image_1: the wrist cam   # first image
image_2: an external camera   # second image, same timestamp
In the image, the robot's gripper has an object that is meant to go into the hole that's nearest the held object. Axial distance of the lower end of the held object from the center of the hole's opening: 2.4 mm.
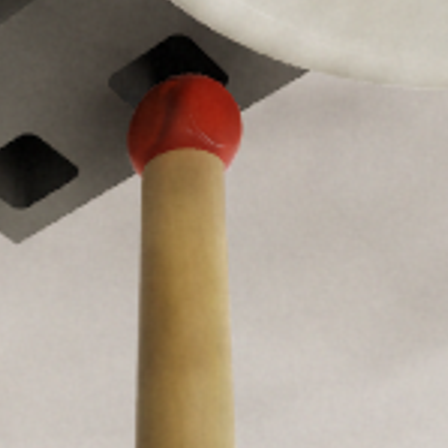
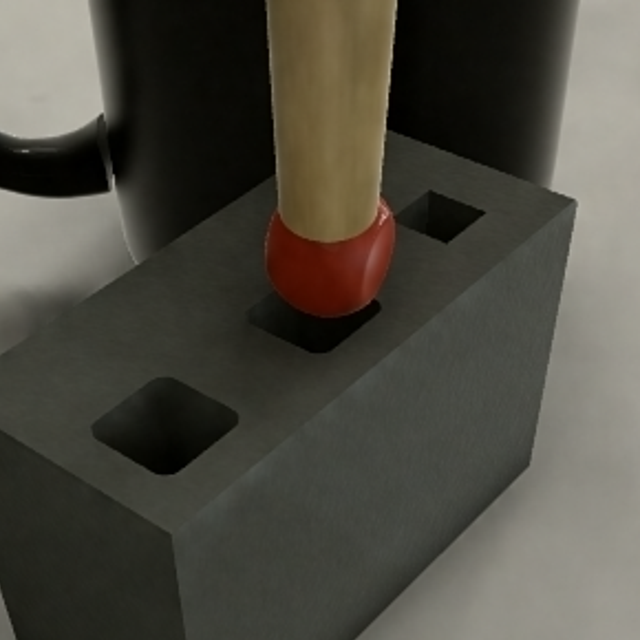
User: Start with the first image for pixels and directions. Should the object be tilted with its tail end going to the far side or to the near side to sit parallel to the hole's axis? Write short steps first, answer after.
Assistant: If it were straight, the object would be seen about 47° from end-on
It's seen about 55° from end-on
Its tail end leans 55 - 47 = 8° to the far side, so its leading end points to the near side
Answer: Near side

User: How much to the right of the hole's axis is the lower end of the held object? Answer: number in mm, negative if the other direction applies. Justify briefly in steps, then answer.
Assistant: Leading end at [184, 92], hole at [168, 81]
Gap along the axis ≈ 2.4 mm
Pushed straight in, it lands at [183, 79]
Its miss has a component of 15.3 px right
Scale that way ≈ 7.52 px/mm
Offset = 15.3 / 7.52 = 2.0 mm
Answer: 2.0

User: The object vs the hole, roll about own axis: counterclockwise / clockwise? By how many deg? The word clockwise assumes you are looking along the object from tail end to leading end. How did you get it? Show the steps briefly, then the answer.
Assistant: Across its leading end, its midline runs from [151, 78] to [215, 106]
Matched to the hole, that would run from [159, 73] to [207, 111]
So it's rolled about 14° counterclockwise
Answer: Counterclockwise, 14°

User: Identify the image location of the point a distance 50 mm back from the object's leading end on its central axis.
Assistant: [185, 434]

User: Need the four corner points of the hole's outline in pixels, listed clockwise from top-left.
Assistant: [101, 81], [180, 28], [234, 81], [156, 128]

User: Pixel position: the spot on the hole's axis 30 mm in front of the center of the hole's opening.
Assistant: [177, 260]

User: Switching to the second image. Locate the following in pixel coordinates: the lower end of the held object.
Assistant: [329, 290]

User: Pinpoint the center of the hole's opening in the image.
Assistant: [313, 311]

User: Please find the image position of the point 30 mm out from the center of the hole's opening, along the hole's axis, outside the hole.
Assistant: [311, 58]

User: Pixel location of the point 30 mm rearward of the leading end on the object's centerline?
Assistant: [332, 55]

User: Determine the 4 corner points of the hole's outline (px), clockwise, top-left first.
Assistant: [237, 317], [305, 267], [388, 305], [321, 358]

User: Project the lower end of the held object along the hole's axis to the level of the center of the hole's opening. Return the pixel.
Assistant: [329, 308]
